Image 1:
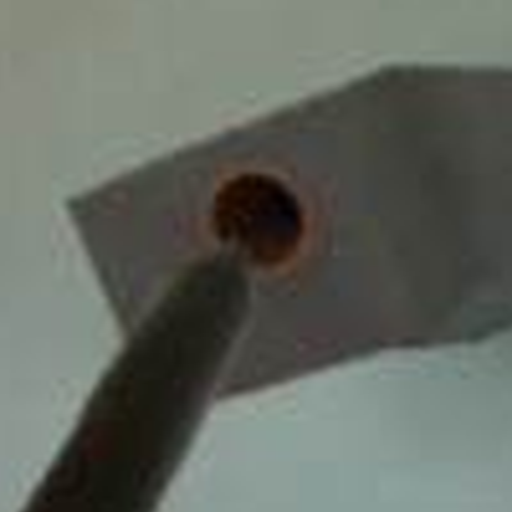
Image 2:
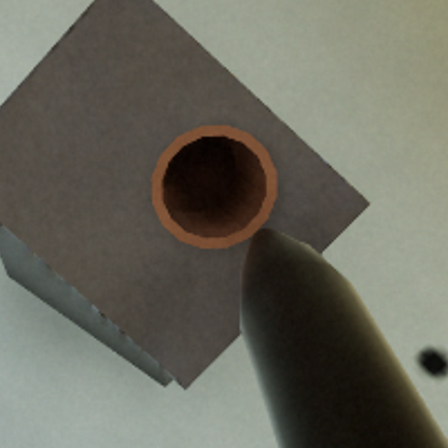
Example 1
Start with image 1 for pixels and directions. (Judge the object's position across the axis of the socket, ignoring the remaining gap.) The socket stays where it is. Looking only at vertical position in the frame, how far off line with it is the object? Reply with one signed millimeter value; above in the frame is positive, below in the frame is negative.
+1.3 mm
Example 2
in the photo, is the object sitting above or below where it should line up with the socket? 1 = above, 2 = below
1
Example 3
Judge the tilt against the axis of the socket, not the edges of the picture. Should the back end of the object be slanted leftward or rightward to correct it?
It should be slanted leftward.
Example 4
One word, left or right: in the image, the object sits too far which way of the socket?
right
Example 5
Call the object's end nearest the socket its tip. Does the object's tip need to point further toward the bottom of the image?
Yes
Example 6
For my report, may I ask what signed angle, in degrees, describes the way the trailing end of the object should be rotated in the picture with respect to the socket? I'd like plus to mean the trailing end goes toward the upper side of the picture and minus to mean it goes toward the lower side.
+5°
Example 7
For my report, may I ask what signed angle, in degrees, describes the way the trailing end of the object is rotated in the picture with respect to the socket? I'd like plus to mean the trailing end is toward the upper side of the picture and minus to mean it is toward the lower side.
-5°
